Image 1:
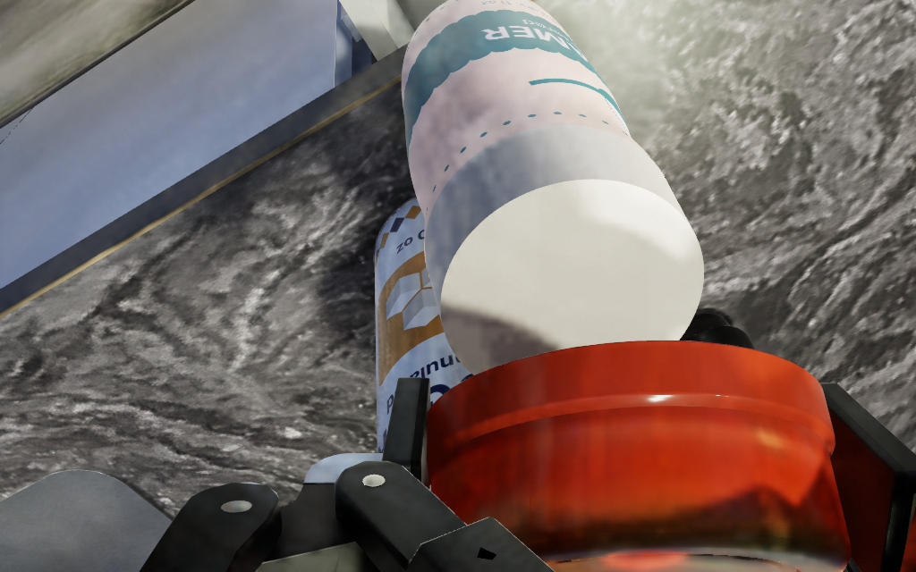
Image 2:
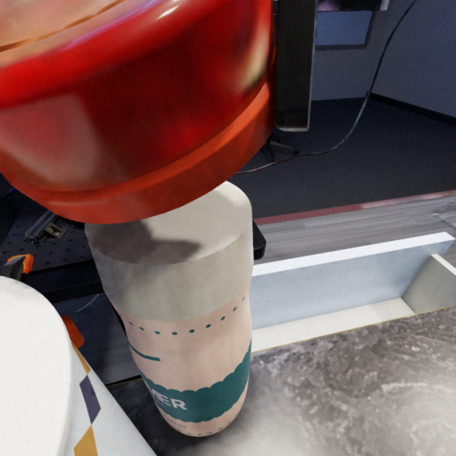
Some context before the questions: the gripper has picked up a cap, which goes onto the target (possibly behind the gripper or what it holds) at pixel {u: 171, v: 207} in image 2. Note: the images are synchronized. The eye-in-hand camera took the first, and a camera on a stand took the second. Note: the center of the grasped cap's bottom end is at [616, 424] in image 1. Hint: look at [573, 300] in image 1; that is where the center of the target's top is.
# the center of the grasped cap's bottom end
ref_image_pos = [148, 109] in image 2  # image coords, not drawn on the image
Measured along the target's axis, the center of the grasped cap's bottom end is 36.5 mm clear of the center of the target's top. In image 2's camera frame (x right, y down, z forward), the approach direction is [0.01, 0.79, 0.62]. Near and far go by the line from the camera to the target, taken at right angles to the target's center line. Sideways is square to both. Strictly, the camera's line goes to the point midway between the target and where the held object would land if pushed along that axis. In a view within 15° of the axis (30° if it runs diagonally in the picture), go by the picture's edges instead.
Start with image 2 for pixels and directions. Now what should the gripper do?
Swing the cap's tail end 17 degrees right and 20 degrees farther from the camera, pivoting on its leading end. Shift the cap 2 mm right and 4 mm farther from the camera. Then slide it straight on.
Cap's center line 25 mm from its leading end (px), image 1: [631, 554]
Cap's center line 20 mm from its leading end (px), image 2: [105, 30]
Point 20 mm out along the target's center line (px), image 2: [163, 157]
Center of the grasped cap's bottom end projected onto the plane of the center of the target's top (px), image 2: [168, 214]
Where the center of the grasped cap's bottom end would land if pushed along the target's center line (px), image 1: [575, 316]
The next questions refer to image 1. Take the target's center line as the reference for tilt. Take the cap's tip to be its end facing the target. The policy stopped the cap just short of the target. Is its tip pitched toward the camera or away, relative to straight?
Its tip is pitched toward the camera.
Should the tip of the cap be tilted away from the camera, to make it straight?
Yes
